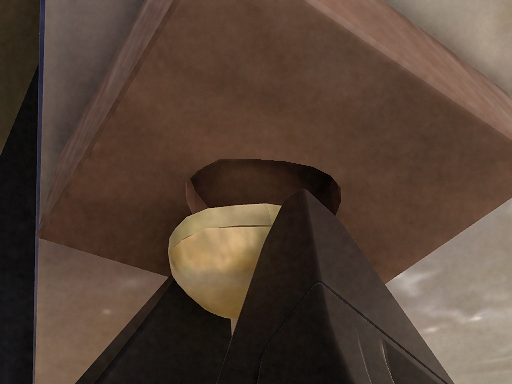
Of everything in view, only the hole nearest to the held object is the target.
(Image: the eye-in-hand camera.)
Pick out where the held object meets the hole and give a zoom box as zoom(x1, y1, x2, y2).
zoom(80, 70, 390, 380)
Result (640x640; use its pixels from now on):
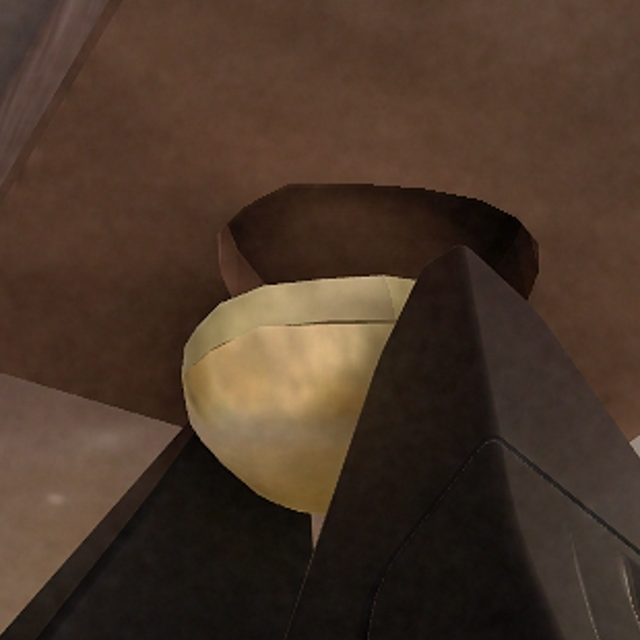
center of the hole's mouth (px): (372, 284)
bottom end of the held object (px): (334, 348)
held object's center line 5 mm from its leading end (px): (343, 398)
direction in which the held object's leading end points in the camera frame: [-0.15, -0.78, 0.61]
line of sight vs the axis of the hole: 49°
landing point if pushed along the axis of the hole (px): (331, 290)
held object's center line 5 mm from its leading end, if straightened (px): (338, 395)
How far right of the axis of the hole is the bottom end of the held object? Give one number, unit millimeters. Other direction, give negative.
-3.8
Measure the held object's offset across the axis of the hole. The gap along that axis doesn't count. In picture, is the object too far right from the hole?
No
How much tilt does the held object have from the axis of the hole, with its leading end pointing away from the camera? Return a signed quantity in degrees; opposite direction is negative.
-6
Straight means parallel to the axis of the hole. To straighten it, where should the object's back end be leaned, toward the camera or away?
It should be leaned toward the camera.
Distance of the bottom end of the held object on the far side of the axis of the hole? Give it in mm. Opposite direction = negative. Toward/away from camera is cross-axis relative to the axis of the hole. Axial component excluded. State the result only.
0.4
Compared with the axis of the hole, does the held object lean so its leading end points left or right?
left
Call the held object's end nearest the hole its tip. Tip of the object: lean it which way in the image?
Right
